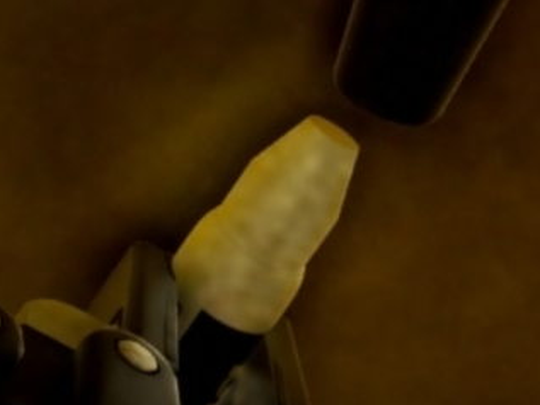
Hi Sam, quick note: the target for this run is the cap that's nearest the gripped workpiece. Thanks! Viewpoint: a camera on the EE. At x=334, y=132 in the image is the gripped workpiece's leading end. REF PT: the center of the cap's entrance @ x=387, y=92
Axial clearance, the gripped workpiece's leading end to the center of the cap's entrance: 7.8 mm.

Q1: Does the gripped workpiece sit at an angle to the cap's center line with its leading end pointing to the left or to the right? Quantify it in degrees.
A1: 12.0 degrees right
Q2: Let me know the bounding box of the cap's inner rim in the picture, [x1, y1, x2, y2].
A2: [335, 64, 438, 123]
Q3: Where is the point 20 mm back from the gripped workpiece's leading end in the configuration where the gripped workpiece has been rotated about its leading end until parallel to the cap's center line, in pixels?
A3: x=287, y=246
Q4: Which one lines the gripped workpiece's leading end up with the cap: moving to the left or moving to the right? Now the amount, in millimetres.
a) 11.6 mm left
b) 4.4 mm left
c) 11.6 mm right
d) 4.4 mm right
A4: d
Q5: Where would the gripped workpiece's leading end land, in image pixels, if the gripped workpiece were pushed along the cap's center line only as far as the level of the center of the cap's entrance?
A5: x=354, y=84
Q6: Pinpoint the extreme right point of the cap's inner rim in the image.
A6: x=438, y=113
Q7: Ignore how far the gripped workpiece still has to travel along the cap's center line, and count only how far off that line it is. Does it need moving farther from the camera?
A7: Yes.
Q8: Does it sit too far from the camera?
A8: No.
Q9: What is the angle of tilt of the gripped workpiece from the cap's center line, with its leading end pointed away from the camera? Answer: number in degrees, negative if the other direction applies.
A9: +12.9
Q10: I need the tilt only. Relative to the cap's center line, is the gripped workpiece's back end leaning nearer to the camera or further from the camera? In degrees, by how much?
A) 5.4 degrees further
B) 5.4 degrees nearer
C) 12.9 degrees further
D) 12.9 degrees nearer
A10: D
